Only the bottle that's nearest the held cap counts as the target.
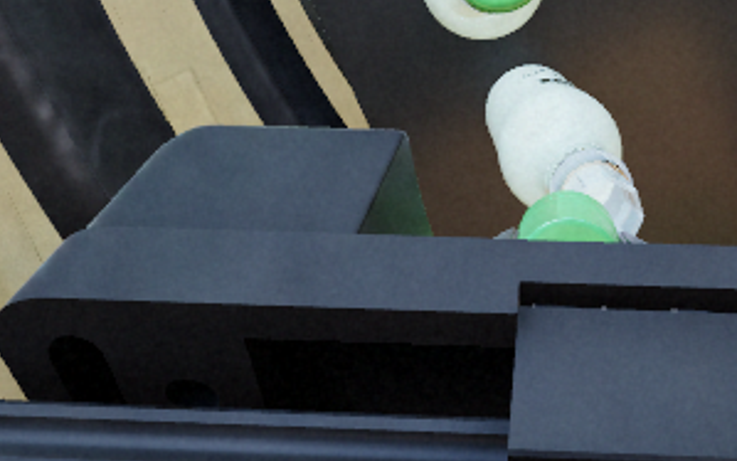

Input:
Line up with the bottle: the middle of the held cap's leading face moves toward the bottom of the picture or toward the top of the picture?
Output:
up

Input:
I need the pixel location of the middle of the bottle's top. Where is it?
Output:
x=608, y=215

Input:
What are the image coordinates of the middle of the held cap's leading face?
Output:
x=567, y=240

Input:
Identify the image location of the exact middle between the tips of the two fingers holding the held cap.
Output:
x=562, y=244

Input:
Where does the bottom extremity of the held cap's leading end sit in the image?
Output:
x=567, y=291

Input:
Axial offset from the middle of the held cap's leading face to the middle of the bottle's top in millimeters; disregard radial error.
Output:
8.7 mm

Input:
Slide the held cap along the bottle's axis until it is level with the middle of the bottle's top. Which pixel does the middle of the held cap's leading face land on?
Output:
x=560, y=227
